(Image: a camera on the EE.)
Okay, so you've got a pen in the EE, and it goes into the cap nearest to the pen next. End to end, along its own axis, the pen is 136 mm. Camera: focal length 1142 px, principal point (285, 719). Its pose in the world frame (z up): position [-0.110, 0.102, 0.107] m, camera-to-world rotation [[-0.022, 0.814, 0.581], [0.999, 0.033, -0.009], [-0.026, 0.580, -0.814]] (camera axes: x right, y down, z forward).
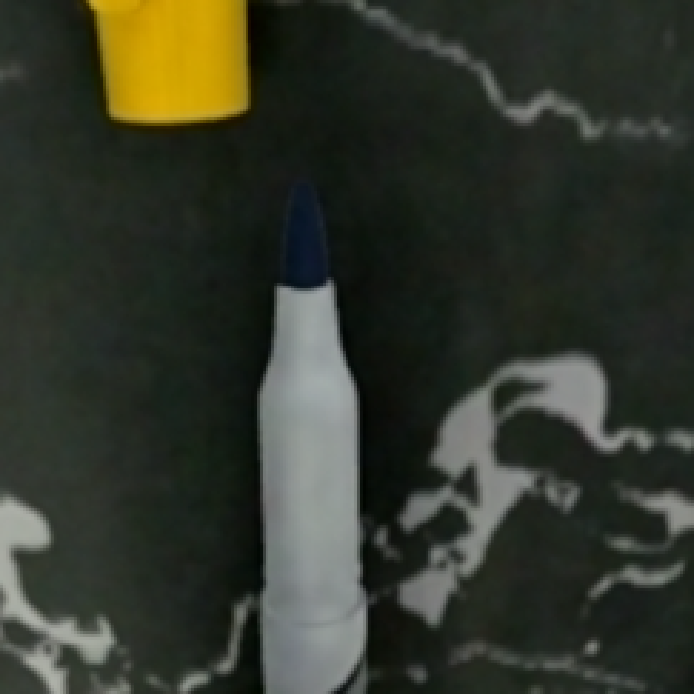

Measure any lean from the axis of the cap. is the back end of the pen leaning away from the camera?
yes

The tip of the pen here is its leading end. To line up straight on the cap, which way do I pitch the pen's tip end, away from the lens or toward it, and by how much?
Away from the lens, 5°

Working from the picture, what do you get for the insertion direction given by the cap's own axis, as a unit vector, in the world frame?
[-1.00, -0.06, 0.01]

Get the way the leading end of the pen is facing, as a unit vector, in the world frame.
[-0.99, -0.06, 0.09]

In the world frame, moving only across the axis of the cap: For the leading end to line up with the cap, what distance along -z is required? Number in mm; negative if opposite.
+9

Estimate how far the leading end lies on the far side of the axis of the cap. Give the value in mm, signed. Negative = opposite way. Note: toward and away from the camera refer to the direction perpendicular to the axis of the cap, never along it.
-10

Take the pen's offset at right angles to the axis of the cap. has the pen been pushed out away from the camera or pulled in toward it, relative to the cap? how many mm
pulled in toward the camera, 10 mm

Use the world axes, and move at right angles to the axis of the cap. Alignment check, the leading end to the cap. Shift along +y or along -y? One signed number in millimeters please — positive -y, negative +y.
+10

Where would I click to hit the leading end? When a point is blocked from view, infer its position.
(302, 180)

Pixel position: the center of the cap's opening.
(179, 110)

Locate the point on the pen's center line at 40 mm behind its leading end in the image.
(313, 624)

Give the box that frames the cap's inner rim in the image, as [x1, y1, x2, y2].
[119, 101, 238, 120]

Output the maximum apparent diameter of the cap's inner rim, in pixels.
119 px

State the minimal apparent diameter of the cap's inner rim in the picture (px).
18 px

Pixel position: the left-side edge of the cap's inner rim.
(119, 113)

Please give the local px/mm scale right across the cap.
12.8

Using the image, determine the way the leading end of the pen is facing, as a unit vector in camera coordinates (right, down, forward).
[-0.04, -0.76, -0.65]

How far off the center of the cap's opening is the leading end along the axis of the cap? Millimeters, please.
4 mm

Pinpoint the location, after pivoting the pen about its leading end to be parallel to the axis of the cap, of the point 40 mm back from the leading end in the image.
(313, 642)

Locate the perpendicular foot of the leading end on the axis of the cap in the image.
(183, 161)

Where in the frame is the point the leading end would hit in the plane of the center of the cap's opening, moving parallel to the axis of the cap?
(301, 124)
